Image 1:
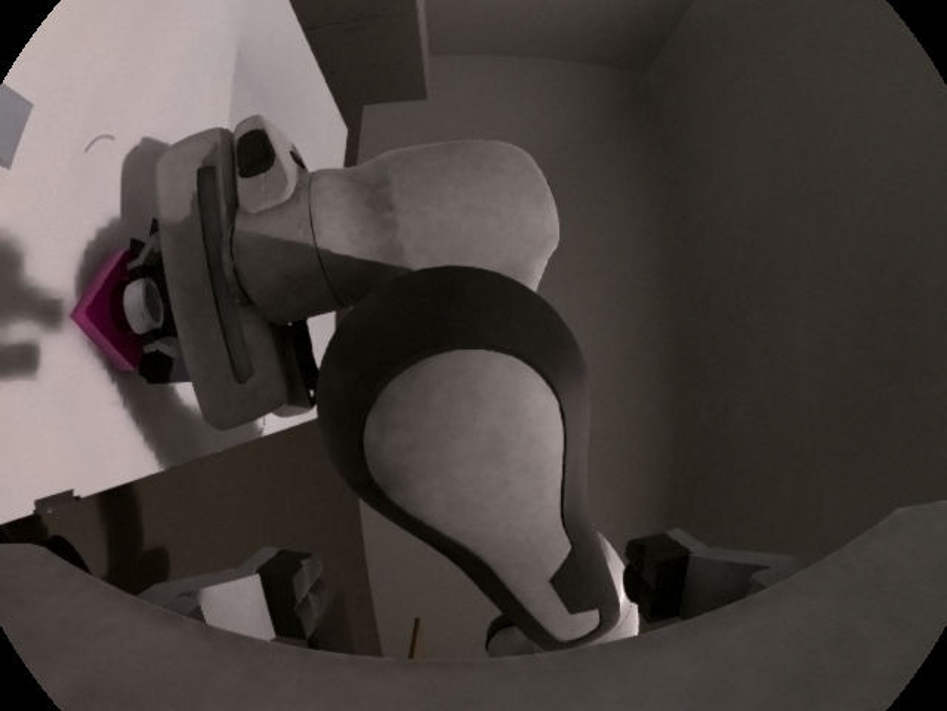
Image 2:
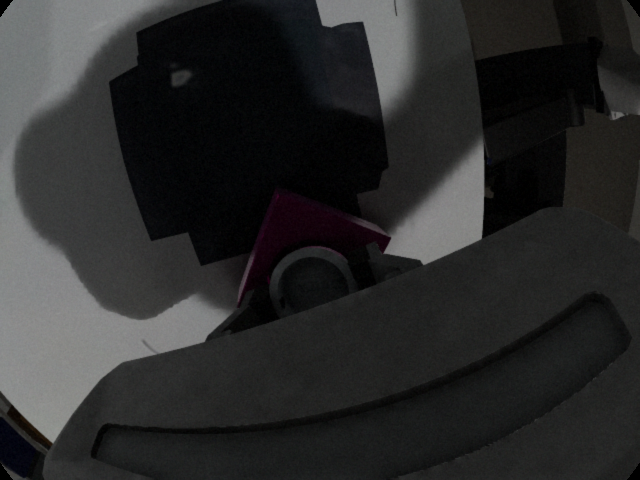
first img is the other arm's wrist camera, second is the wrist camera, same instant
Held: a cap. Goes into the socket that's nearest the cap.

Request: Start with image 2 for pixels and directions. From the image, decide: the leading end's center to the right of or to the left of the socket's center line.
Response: Right

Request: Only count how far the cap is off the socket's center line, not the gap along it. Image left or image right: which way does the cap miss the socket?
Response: Image right

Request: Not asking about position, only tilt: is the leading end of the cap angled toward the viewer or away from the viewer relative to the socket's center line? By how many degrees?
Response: Away, 24 degrees

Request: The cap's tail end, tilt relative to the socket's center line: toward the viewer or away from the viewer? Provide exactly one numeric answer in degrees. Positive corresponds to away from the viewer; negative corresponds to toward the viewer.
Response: -24

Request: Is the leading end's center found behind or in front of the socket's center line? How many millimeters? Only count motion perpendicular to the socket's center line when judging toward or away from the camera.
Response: Behind, 1.2 mm

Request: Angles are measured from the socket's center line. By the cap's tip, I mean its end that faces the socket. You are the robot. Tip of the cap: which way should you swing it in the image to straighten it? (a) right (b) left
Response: b

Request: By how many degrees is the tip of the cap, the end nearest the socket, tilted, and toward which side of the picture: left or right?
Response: 13° to the right

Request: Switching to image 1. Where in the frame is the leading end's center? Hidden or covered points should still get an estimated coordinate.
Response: (133, 309)

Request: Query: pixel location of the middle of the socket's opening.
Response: (128, 305)

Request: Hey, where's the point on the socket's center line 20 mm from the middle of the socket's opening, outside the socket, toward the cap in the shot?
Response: (144, 302)

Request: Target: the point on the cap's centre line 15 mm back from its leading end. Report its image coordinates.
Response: (149, 304)

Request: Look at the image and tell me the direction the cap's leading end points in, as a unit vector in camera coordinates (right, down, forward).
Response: [-0.87, 0.27, -0.41]

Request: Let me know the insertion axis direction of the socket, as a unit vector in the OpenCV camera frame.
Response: [-1.00, 0.03, -0.03]

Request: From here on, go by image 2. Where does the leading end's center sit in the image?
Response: (319, 284)

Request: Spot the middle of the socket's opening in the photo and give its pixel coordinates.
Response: (308, 277)

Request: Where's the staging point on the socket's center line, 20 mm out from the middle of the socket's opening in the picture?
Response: (314, 298)

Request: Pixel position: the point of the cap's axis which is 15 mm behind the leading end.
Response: (314, 291)

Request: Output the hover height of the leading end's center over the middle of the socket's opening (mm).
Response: 7.6 mm

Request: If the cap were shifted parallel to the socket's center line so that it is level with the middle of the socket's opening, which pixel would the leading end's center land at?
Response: (316, 277)

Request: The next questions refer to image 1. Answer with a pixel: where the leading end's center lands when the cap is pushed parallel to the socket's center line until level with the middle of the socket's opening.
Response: (127, 310)

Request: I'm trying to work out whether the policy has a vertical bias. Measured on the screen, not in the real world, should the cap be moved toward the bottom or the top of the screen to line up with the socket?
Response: Top

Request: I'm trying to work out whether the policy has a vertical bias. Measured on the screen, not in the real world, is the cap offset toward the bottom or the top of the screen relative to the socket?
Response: Bottom

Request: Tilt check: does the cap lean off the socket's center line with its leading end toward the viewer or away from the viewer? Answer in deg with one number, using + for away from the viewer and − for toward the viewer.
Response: -25
